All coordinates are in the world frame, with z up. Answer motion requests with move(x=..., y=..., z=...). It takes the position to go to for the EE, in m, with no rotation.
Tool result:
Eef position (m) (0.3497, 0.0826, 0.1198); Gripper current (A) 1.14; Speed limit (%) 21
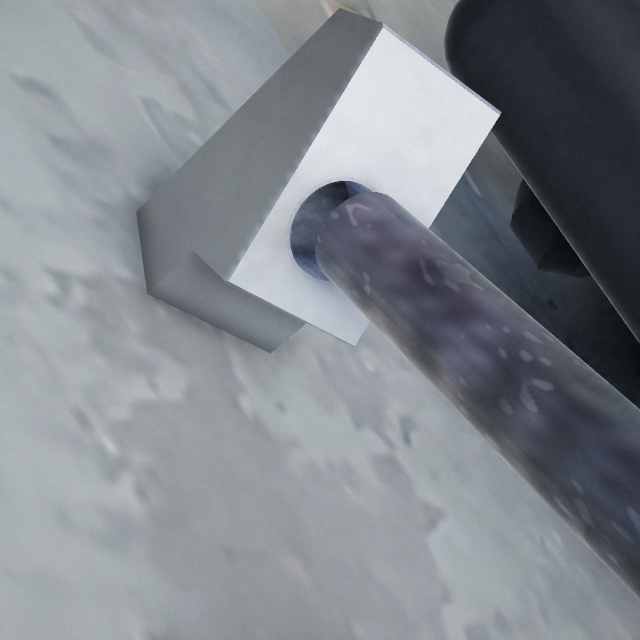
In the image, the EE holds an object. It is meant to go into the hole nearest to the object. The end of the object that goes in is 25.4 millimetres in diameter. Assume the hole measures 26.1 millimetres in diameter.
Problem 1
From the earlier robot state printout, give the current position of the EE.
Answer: (0.3497, 0.0826, 0.1198)
